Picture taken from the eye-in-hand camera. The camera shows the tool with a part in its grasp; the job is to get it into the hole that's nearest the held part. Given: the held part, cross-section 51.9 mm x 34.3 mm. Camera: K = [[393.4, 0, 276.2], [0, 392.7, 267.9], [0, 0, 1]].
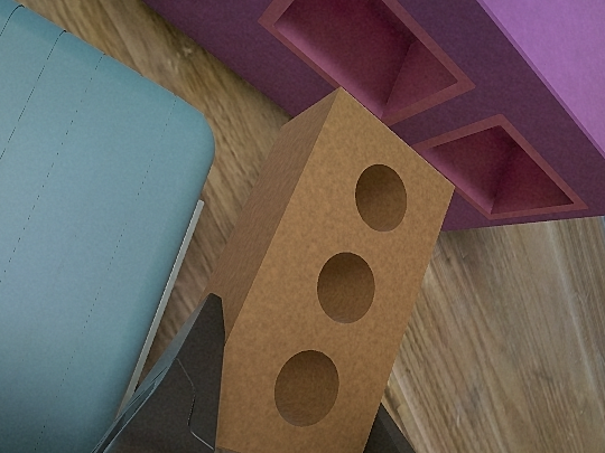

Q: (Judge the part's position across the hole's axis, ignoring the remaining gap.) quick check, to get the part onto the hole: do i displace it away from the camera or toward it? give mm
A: toward the camera, 11.9 mm

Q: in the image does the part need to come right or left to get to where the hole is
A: left

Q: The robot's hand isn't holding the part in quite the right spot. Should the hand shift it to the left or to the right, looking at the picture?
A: It should shift it to the left.

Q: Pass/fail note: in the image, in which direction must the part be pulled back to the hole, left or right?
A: Left
